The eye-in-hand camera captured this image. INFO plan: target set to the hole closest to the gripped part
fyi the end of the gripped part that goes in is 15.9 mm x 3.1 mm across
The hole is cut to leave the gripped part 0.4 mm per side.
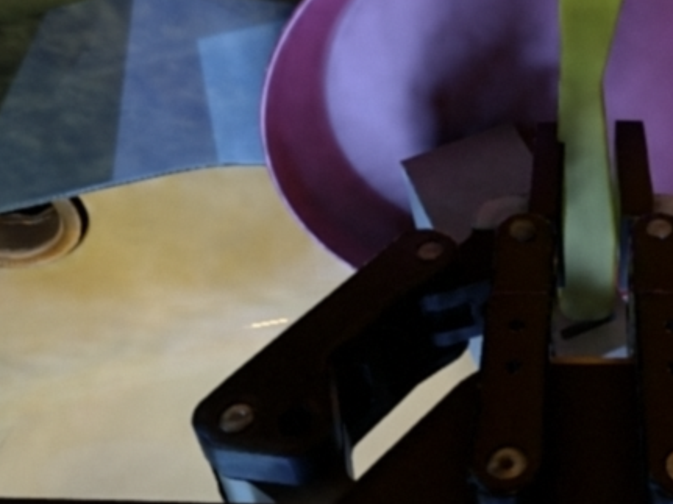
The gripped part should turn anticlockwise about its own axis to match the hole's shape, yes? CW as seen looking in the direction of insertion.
Yes
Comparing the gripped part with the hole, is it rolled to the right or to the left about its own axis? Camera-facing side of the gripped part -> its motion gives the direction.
Left
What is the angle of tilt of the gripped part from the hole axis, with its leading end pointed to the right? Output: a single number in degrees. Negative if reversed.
-1
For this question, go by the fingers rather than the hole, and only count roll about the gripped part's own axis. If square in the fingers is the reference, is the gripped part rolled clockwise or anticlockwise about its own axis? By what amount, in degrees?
1 degree anticlockwise
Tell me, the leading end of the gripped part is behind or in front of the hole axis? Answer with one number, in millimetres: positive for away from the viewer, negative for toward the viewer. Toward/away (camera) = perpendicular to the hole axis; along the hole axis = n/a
+1.7
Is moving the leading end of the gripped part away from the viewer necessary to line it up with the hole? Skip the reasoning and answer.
No
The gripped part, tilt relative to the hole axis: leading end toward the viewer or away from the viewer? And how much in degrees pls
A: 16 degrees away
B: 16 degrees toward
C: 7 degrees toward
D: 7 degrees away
C
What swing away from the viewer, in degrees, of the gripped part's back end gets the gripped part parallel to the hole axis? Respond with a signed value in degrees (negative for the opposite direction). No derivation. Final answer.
-7
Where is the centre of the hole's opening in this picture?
(588, 324)
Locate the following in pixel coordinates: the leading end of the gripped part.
(587, 317)
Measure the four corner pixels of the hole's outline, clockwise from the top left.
(558, 330), (612, 308), (618, 318), (564, 341)
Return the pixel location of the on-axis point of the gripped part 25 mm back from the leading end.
(586, 253)
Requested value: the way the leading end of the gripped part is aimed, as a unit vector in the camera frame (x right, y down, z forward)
[0.05, 0.76, 0.64]
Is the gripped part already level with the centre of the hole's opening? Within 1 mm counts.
Yes
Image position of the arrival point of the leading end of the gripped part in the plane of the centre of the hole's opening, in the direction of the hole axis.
(587, 319)
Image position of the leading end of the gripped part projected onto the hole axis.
(588, 323)
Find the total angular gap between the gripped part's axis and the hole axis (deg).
7
